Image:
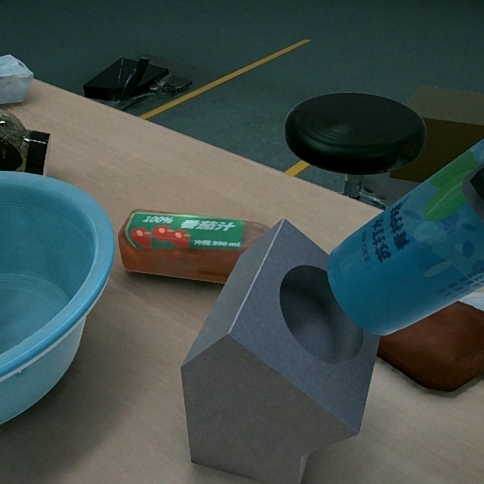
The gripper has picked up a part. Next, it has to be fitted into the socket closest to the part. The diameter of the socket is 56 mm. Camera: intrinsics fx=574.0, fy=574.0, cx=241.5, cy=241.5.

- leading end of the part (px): (365, 287)
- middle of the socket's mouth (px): (322, 312)
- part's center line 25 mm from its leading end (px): (402, 265)
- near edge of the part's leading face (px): (338, 304)
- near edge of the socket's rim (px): (291, 332)
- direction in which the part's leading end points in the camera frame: [-0.55, 0.48, 0.68]
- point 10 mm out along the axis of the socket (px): (335, 304)
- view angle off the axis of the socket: 49 degrees
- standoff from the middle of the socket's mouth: 25.0 mm
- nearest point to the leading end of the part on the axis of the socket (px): (355, 292)
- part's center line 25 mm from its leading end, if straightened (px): (402, 264)
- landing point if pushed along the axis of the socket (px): (333, 308)
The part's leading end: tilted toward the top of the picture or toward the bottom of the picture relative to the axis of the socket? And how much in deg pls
0 degrees
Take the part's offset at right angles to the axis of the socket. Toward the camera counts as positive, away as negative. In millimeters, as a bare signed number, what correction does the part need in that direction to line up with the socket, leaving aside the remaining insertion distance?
8.9
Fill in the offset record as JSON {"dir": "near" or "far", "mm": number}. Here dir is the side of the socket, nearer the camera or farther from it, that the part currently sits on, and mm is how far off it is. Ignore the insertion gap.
{"dir": "far", "mm": 8.9}
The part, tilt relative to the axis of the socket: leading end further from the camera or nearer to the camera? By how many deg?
0 degrees
